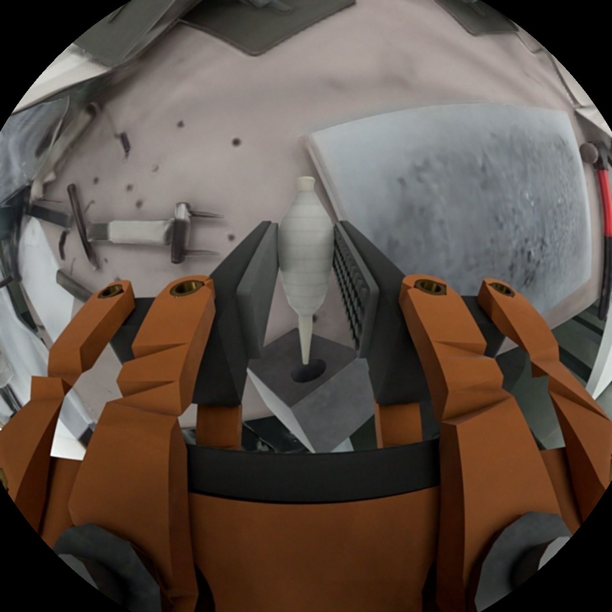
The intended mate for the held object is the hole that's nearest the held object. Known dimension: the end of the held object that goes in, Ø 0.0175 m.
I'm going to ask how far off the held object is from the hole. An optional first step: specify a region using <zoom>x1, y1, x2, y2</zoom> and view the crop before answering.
<zoom>150, 210, 360, 420</zoom>
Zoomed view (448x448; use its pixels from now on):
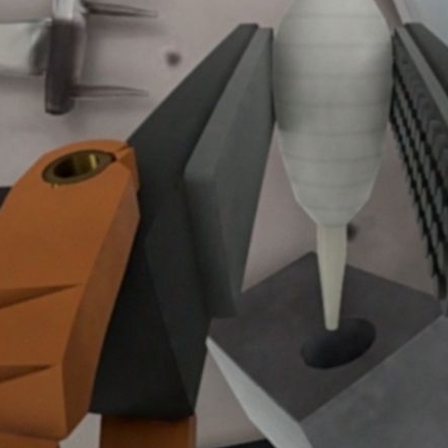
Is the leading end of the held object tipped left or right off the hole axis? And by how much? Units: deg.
19 degrees left
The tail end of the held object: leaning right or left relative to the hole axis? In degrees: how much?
19 degrees right
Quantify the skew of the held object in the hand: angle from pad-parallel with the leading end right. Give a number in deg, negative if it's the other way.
0
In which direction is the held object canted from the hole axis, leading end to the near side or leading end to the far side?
Far side
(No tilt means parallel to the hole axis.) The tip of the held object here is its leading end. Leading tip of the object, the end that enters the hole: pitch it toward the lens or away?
Toward the lens
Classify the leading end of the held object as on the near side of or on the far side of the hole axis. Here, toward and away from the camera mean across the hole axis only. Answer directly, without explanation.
Far side
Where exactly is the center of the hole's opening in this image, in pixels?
(337, 342)
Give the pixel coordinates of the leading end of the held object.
(331, 326)
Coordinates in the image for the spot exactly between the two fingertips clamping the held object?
(331, 74)
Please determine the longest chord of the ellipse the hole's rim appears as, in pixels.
80
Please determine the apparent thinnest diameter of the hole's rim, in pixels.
44
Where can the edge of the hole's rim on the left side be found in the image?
(300, 357)
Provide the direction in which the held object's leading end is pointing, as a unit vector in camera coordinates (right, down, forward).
[0.00, 0.93, 0.36]
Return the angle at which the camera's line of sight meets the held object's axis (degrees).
56
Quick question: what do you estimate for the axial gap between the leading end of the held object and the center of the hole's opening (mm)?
4
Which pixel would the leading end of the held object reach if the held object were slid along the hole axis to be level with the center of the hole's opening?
(337, 340)
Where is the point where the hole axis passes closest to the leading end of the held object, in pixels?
(331, 328)
